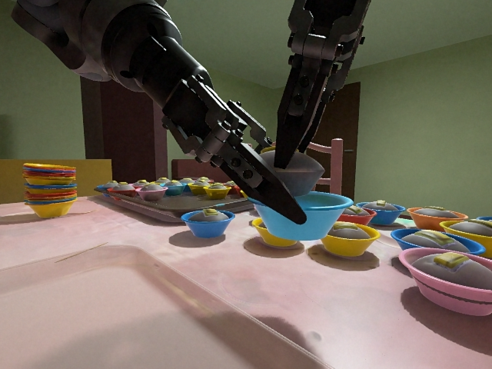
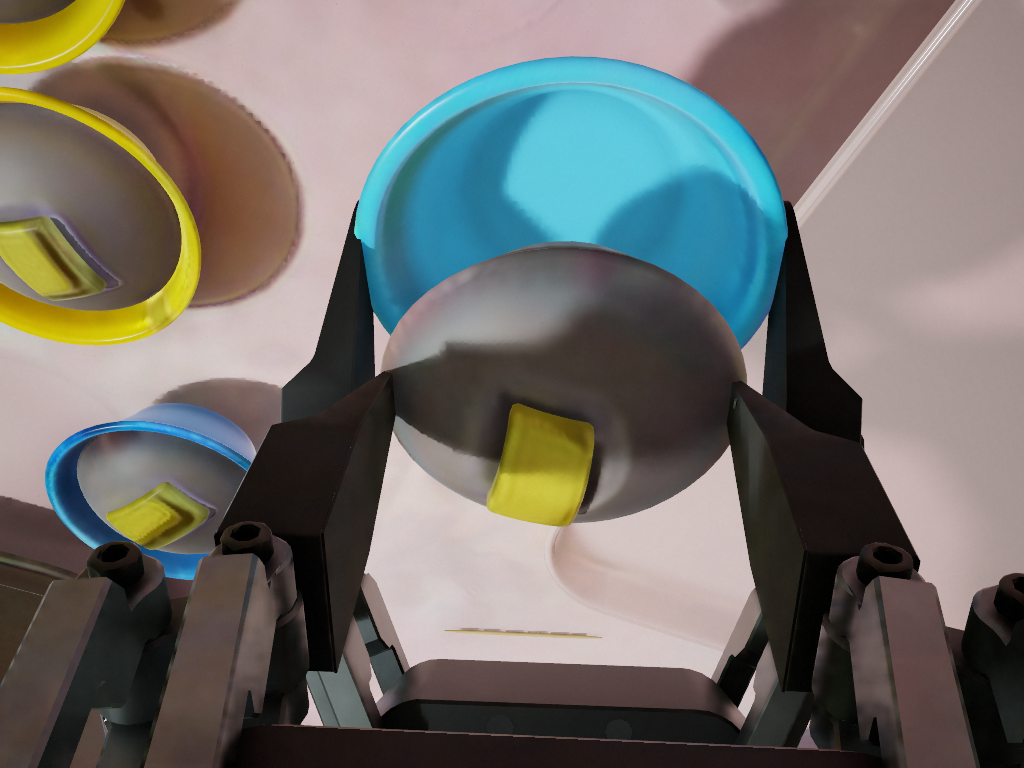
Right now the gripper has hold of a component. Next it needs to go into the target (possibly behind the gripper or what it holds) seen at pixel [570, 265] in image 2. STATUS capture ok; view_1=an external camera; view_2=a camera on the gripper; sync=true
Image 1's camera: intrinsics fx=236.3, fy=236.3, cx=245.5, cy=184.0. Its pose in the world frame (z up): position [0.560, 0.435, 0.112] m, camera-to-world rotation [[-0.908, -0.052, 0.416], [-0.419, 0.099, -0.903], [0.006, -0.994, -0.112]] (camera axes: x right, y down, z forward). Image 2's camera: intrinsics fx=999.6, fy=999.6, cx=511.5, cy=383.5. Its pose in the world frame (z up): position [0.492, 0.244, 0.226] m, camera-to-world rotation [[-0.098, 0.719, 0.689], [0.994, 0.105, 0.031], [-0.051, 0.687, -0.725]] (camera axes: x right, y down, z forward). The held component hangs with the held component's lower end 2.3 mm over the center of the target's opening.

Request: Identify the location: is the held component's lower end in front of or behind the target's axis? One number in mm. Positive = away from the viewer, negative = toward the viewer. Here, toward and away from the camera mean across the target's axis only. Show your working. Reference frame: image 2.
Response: Image 2: leading end at (565, 330), target at (570, 265)
Image 1: leading end at (280, 193), target at (297, 197)
Let g be the gap along the axis, d the offset away from image 2's camera, and s the offset to the right in image 2
s ≈ -0.6 mm
In image 2 it looks 11.9 mm out along the axis: 0.6 g + 0.8 d = 11.9
In image 1 it looks 2.5 mm out along the axis: 0.99 g + 0.01 d - 0.16 s = 2.5
Solving: g = 2.3 mm, d = 13.2 mm
Answer: 13.2
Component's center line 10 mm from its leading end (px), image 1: (281, 180)
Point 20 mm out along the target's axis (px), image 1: (298, 171)
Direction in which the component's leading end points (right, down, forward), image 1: [-0.01, 0.99, 0.11]
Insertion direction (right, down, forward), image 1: [-0.01, 0.99, 0.11]
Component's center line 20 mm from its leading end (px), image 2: (563, 406)
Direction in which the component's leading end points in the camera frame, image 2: [0.06, -0.69, 0.72]
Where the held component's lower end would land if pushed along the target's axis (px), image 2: (565, 322)
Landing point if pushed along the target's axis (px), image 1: (280, 196)

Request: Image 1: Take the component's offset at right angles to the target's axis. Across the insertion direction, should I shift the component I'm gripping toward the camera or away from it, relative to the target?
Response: I should shift it toward the camera.
